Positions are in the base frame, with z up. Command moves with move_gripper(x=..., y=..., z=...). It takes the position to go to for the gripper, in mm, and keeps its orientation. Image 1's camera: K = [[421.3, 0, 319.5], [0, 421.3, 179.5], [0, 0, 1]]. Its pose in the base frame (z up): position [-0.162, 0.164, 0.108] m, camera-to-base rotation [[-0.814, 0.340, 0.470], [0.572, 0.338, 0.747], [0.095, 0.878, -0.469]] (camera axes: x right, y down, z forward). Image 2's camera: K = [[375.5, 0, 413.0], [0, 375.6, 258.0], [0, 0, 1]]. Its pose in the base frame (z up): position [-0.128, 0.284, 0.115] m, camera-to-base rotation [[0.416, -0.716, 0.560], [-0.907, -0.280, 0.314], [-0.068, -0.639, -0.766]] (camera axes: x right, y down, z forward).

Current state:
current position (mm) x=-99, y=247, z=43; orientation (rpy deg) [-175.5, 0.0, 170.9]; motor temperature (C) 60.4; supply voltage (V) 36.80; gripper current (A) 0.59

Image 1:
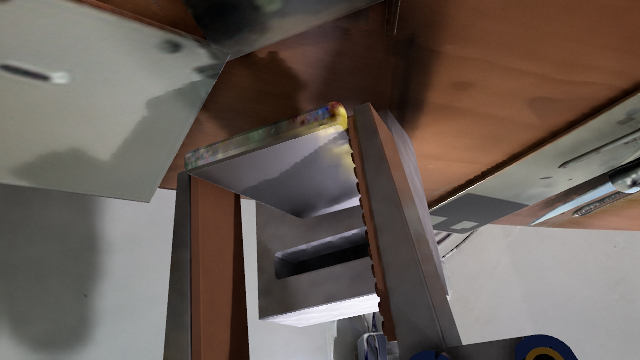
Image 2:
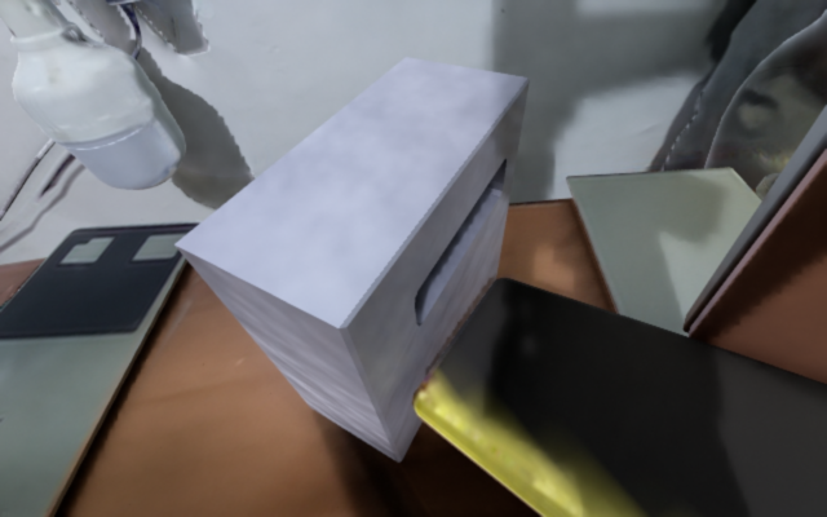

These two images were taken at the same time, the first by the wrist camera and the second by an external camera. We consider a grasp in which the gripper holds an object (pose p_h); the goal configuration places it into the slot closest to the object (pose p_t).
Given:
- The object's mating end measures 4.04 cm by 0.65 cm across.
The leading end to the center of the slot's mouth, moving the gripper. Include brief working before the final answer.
Now at x=-99, y=247, z=43
Move by x=16, y=4, z=16
x: -99 + 16 = -83
y: 247 + 4 = 251
z: 43 + 16 = 59
Answer: move_gripper(x=-83, y=251, z=59)
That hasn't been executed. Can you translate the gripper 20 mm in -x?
move_gripper(x=-119, y=247, z=43)
